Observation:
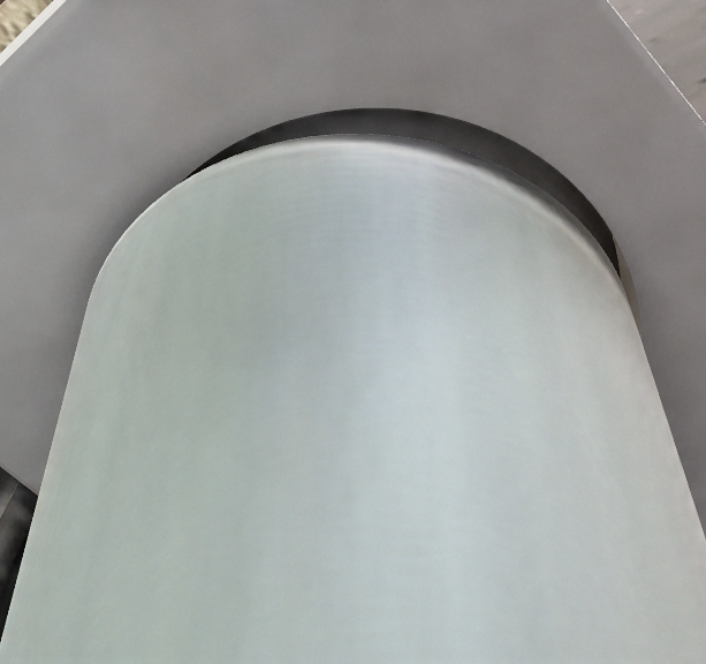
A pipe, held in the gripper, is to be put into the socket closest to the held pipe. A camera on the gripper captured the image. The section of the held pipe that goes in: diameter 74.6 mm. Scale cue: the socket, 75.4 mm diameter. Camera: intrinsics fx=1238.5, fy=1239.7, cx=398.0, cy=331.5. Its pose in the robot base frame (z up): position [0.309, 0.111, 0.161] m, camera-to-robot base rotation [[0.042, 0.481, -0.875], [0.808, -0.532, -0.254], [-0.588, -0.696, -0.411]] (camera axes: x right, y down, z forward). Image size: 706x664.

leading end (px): (361, 373)
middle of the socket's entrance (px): (378, 363)
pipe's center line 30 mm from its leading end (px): (365, 536)
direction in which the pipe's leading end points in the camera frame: [-0.04, -0.61, 0.79]
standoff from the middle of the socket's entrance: 6.9 mm
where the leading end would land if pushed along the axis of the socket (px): (360, 348)
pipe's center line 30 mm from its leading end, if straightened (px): (365, 507)
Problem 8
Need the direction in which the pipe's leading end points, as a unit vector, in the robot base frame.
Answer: [-0.99, 0.09, 0.12]
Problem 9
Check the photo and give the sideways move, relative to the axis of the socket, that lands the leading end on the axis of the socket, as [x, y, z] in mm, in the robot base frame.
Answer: [0.0, 0.6, -3.5]
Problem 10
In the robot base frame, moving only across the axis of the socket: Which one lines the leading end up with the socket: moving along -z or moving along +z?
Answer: -z
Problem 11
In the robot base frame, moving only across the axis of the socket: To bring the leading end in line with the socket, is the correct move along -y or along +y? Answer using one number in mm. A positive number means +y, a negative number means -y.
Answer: 0.6
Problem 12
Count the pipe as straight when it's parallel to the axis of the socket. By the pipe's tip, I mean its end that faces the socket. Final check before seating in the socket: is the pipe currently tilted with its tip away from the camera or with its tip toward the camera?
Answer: It is tilted with its tip 9° toward the camera.
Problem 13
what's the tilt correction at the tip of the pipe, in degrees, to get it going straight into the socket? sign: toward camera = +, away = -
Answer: -9°
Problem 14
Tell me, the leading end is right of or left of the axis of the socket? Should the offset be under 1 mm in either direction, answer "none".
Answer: left
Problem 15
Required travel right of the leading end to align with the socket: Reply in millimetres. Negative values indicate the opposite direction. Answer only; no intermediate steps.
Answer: 2.4
